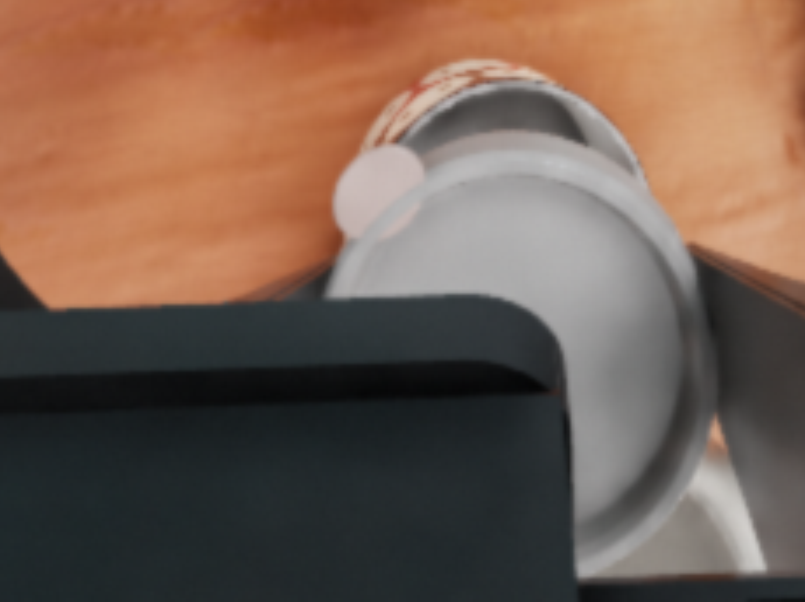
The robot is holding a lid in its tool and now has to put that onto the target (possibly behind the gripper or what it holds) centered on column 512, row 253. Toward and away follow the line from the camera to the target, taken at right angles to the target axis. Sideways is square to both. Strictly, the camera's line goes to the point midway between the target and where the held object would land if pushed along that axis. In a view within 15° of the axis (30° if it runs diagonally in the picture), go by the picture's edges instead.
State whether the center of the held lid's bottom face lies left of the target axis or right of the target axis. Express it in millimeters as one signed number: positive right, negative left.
-5.9

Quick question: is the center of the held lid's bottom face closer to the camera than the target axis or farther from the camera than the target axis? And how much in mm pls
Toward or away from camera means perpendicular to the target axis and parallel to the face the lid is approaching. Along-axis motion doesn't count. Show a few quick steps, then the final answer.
Leading end at [514, 326], target at [512, 253]
Gap along the axis ≈ 11.0 mm
Pushed straight on, it lands at [499, 297]
Its miss has a component of 25.5 px farther from the camera
Scale that way ≈ 5.53 px/mm
Offset = 25.5 / 5.53 = 4.6 mm
Answer: 4.6 mm farther

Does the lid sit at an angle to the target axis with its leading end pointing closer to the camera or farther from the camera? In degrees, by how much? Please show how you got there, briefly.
Leading end at [514, 326]
10 mm back along its center line: [514, 371]
If it were straight, that would be at [529, 356]
The difference has a component of 2.2 px farther from the camera
At about 6.68 px/mm, that's 2.2 / 6.68 = 0.3 mm
Its tail end leans asin(0.3 / 10) = 2° that way, so its leading end points closer to the camera
Answer: 2 deg closer

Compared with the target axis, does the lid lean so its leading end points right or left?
right
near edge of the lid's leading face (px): [416, 156]
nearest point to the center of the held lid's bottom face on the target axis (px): [527, 277]
